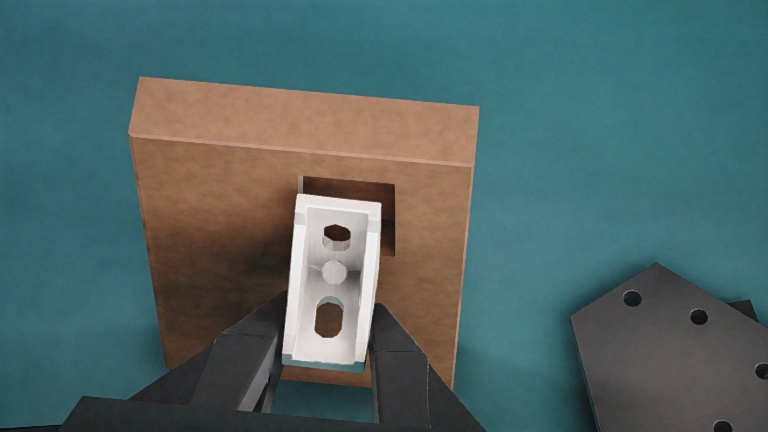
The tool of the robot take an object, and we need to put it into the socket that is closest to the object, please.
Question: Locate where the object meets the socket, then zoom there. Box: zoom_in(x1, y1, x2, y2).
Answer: zoom_in(200, 102, 530, 432)
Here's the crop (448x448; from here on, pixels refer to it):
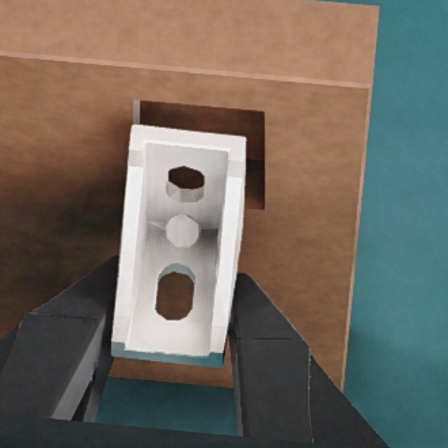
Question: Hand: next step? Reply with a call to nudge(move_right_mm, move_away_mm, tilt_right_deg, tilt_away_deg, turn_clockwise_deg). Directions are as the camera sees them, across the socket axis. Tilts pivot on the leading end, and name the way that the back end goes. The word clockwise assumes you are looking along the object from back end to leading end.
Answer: nudge(1.5, 2.5, 0, 1, -2)
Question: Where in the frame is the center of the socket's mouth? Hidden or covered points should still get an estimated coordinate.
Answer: (198, 156)
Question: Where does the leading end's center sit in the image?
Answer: (186, 176)
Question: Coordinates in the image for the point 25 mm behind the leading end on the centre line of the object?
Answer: (169, 305)
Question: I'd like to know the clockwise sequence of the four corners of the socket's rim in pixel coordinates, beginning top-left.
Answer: (129, 99), (268, 111), (264, 210), (133, 198)
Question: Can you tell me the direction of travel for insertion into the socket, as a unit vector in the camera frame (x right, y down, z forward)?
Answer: [0.10, -0.84, 0.54]
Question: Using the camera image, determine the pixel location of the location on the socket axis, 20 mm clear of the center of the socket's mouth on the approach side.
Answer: (185, 258)
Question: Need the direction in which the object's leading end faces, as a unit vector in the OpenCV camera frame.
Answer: [0.10, -0.83, 0.56]
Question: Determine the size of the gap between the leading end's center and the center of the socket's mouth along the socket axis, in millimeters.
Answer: 6 mm
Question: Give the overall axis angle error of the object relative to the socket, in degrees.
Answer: 1 degree
